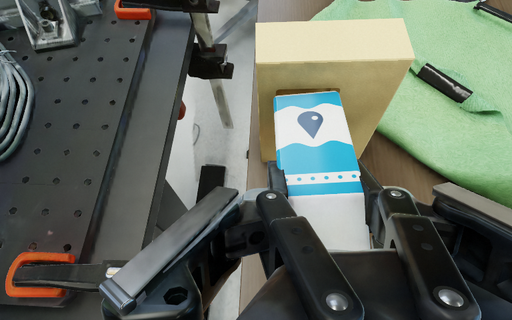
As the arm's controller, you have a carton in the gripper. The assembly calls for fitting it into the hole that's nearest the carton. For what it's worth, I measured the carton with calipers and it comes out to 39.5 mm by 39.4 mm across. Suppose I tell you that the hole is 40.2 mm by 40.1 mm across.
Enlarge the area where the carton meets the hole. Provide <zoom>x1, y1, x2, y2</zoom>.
<zoom>110, 30, 400, 320</zoom>
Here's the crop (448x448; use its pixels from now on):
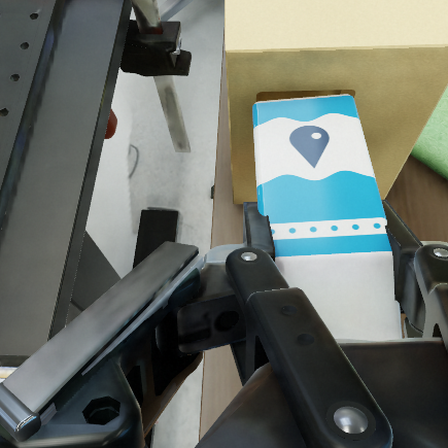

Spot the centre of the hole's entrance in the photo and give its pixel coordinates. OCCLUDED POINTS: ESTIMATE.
(301, 120)

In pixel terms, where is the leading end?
(301, 133)

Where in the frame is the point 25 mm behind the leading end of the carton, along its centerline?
(308, 175)

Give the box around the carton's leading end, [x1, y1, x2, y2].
[252, 90, 351, 169]

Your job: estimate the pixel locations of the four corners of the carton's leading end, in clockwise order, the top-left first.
(252, 100), (351, 90), (345, 162), (259, 169)

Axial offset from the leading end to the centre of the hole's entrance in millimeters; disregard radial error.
9.8 mm

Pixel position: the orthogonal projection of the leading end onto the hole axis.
(303, 139)

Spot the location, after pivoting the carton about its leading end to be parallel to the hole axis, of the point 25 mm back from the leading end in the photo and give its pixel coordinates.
(306, 185)

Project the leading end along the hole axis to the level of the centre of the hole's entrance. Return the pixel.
(300, 114)

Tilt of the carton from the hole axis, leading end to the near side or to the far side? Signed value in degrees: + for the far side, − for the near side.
+14.6

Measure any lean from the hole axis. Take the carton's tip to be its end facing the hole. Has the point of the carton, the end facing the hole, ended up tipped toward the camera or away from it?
Away from it

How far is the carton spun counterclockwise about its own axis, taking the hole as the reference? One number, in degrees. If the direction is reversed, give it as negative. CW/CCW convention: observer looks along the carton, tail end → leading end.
+4.9

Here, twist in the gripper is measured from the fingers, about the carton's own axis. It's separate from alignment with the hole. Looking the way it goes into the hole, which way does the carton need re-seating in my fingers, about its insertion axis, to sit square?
Clockwise

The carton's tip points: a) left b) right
a

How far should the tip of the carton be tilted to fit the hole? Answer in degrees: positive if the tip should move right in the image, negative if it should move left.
+2.1°

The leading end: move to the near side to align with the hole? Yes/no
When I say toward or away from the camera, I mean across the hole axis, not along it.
No

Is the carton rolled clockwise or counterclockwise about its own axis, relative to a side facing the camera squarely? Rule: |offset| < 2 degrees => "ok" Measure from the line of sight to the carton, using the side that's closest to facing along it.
Clockwise

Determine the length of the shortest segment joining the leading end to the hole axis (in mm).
4.6
